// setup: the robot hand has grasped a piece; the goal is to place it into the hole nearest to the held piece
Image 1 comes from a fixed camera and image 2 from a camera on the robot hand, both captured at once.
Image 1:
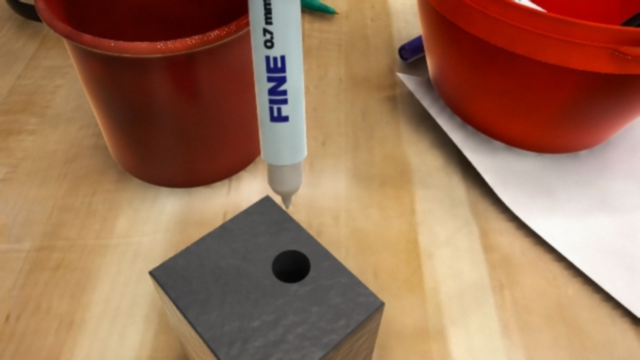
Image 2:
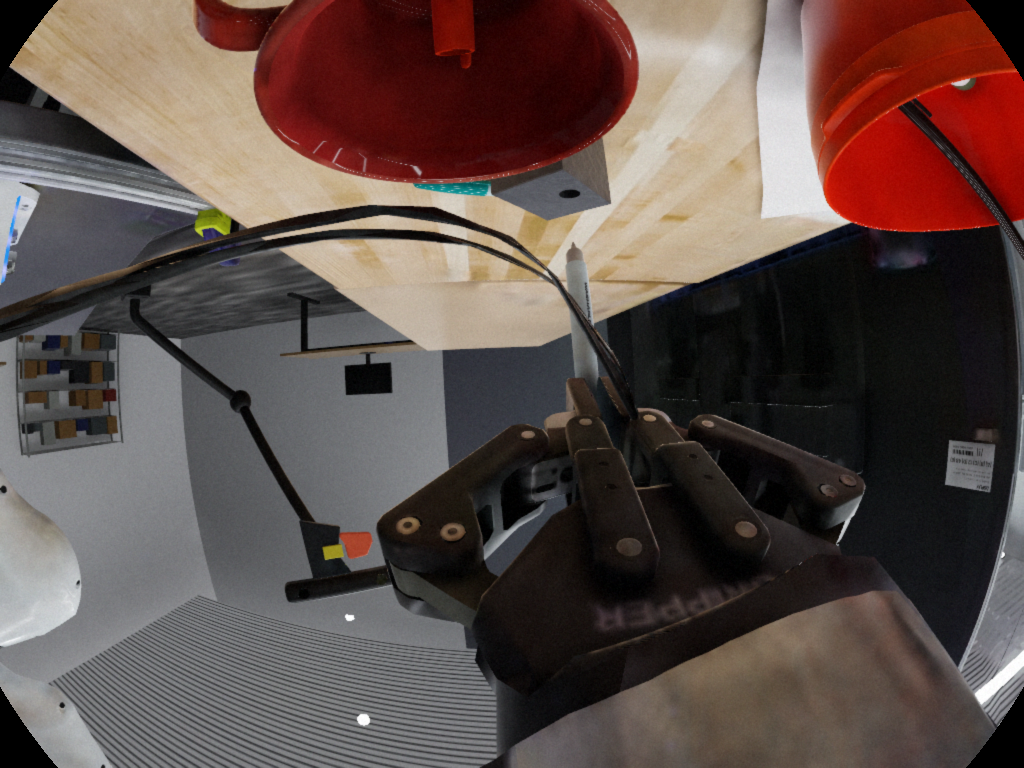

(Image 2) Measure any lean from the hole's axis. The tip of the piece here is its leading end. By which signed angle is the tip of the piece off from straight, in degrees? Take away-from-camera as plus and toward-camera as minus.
+19°
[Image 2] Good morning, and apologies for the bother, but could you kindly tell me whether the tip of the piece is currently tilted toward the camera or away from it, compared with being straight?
Away
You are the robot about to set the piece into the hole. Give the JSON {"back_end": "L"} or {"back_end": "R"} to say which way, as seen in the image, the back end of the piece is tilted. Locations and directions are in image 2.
{"back_end": "R"}
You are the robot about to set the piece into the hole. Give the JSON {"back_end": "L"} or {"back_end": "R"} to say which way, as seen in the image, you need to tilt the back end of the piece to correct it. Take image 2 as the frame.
{"back_end": "L"}
